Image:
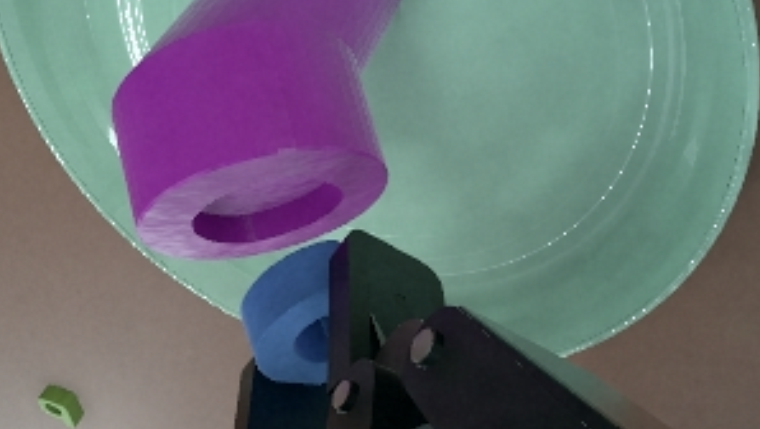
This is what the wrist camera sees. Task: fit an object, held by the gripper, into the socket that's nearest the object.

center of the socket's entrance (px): x=266, y=212
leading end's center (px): x=311, y=295
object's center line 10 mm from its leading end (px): x=326, y=332
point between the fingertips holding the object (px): x=336, y=320
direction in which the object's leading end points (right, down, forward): [-0.32, -0.78, 0.54]
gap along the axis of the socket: 20 mm
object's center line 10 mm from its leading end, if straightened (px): x=322, y=340
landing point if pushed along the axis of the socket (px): x=288, y=209
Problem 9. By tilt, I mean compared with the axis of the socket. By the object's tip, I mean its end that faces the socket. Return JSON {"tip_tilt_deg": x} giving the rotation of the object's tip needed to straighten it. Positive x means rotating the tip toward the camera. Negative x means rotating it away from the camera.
{"tip_tilt_deg": 22.6}
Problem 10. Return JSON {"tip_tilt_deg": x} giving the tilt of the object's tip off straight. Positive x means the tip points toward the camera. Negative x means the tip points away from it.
{"tip_tilt_deg": -22.6}
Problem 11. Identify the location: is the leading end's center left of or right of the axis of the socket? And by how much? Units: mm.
5 mm right
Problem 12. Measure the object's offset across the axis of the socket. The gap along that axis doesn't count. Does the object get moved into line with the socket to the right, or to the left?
left
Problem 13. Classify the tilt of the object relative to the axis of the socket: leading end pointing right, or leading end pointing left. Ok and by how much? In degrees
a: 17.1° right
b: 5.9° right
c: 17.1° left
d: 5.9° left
d
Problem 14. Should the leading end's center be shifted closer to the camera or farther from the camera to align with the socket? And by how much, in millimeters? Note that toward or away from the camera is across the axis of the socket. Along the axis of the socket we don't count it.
2 mm closer
